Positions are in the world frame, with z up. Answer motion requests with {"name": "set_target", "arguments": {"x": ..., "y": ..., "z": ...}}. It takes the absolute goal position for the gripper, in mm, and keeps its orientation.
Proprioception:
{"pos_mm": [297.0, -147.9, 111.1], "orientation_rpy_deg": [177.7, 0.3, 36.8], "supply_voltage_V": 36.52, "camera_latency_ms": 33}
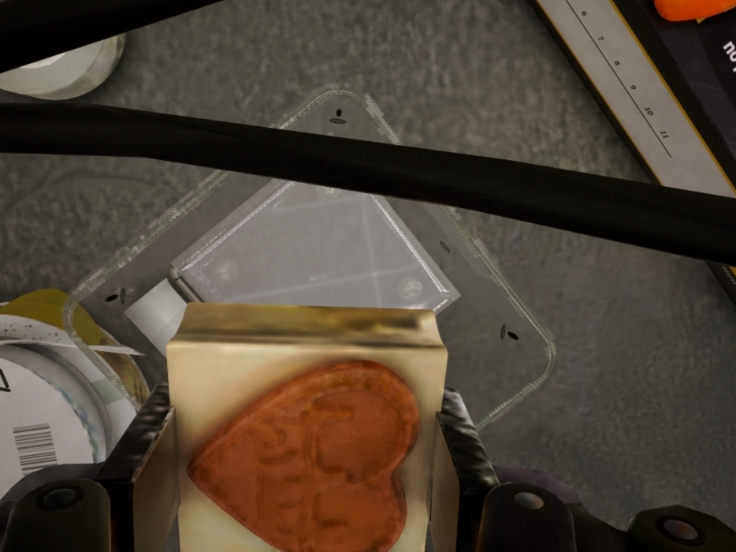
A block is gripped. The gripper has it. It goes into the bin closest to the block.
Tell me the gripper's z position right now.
111.1 mm
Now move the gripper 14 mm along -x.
{"name": "set_target", "arguments": {"x": 283.0, "y": -147.9, "z": 111.1}}
